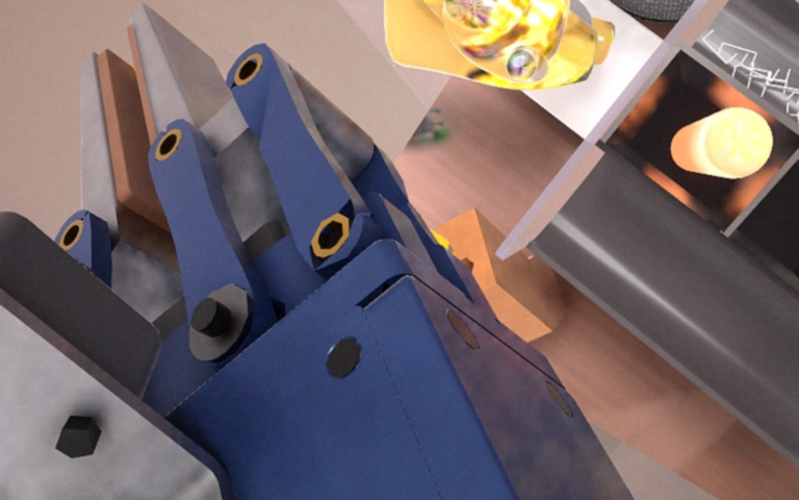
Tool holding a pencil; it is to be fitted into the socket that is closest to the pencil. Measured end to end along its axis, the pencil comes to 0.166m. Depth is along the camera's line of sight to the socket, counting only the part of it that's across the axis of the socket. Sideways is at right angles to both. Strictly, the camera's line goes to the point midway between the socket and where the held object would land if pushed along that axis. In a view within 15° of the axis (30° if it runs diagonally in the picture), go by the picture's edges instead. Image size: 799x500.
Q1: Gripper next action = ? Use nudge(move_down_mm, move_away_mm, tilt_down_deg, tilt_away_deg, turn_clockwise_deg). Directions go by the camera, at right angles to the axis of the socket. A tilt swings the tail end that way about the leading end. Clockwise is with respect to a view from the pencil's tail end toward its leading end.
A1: nudge(1.8, -5.8, -4, 9, 0)
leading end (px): [454, 254]
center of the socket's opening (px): [463, 268]
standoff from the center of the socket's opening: 3.1 mm
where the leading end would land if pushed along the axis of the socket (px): [457, 257]
